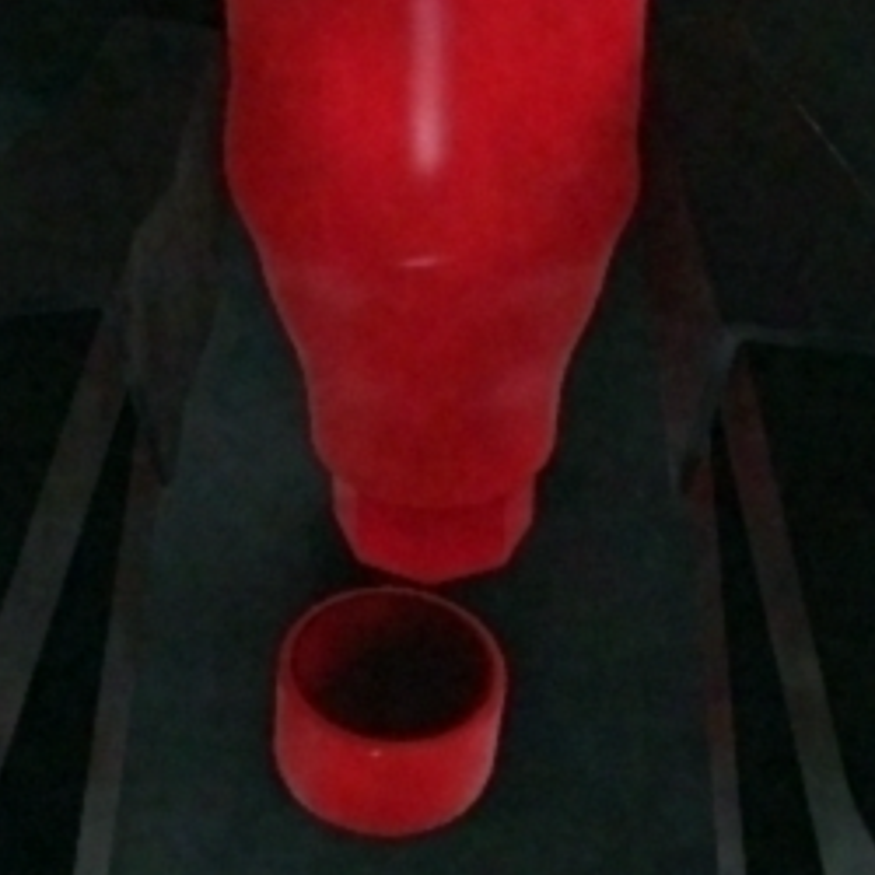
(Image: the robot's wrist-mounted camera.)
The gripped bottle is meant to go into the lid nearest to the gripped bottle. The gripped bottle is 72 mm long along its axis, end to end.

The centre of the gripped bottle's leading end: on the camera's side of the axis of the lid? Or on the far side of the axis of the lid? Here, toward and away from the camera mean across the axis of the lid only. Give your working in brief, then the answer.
Leading end at (433, 517), lid at (393, 663)
Gap along the axis ≈ 21.4 mm
Pushed straight in, it lands at (411, 699)
Its miss has a component of 34.0 px towards the camera
Scale that way ≈ 8.34 px/mm
Offset = 34.0 / 8.34 = 4.1 mm
Answer: Camera's side
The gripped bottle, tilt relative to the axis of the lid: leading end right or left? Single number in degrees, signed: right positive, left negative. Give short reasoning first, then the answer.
Leading end at (433, 517)
30 mm back along its center line: (435, 197)
If it were straight, that would be at (471, 202)
The difference has a component of 36.4 px left
At about 14.07 px/mm, that's 36.4 / 14.07 = 2.6 mm
Its rear end leans asin(2.6 / 30) = 5° that way, so its leading end points right
Answer: 5
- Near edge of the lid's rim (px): (384, 737)
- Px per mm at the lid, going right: 11.2
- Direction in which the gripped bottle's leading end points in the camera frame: [0.00, 0.81, 0.59]
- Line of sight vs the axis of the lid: 44 degrees
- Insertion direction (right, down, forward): [-0.09, 0.79, 0.60]
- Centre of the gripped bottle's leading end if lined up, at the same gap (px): (413, 481)
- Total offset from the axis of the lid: 4.5 mm
